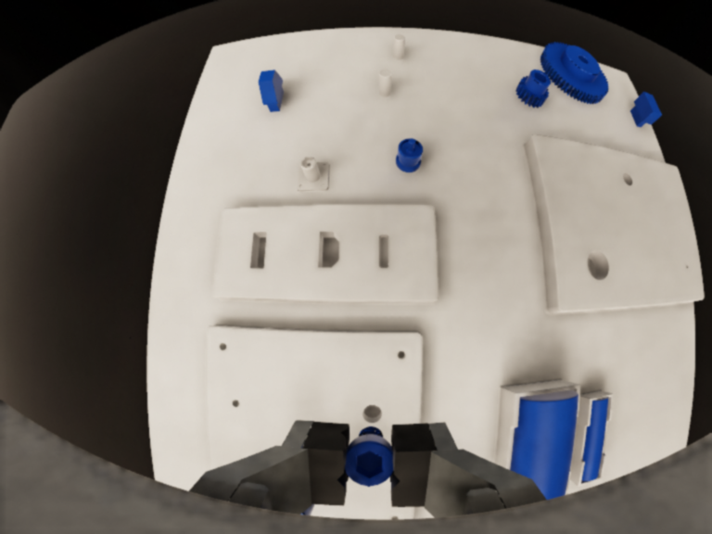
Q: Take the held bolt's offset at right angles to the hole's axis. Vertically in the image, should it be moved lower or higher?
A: Lower
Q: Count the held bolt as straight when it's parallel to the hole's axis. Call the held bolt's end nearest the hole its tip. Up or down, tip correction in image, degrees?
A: Up 4°
